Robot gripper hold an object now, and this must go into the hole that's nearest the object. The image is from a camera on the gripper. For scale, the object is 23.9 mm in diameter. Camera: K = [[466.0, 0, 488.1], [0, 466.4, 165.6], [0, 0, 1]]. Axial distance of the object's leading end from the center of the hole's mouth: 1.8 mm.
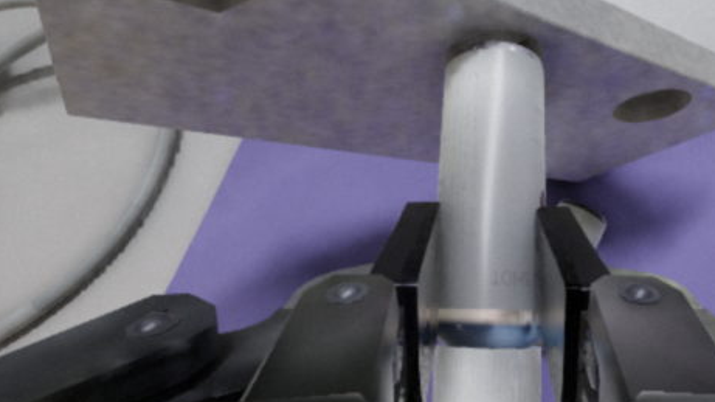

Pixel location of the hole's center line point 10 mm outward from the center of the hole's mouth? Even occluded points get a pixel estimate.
(496, 95)
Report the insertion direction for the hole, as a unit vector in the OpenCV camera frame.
[-0.09, -0.95, 0.31]
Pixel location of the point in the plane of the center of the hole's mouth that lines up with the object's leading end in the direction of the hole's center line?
(493, 58)
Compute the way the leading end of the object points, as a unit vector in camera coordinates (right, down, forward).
[0.03, -0.95, 0.31]
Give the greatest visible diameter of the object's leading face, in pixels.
95 px
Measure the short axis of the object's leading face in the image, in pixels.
50 px
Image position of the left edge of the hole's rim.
(443, 65)
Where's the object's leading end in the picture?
(494, 64)
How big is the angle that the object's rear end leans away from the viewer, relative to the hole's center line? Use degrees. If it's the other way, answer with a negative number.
-0.6
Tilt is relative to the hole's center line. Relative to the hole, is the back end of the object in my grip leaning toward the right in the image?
No
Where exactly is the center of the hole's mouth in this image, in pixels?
(493, 59)
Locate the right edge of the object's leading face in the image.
(542, 64)
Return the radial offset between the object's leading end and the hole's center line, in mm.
0.6 mm
